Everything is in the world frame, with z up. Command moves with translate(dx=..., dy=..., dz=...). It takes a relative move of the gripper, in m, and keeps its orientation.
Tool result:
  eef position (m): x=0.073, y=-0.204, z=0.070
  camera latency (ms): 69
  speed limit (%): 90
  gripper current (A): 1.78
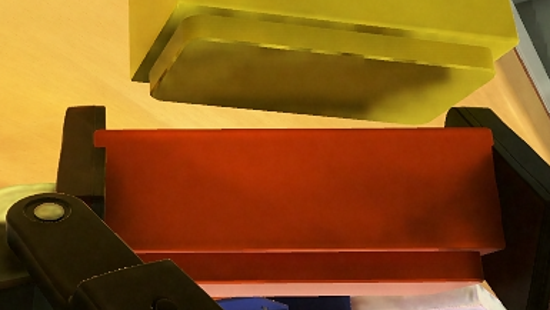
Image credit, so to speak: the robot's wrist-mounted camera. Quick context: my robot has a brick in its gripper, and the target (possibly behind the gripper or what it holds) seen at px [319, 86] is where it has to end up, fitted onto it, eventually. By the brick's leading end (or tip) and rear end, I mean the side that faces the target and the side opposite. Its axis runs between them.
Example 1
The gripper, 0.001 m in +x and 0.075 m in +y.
translate(dx=0.001, dy=0.075, dz=0.000)
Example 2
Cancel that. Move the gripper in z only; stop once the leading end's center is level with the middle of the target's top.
translate(dx=0.000, dy=0.000, dz=-0.013)
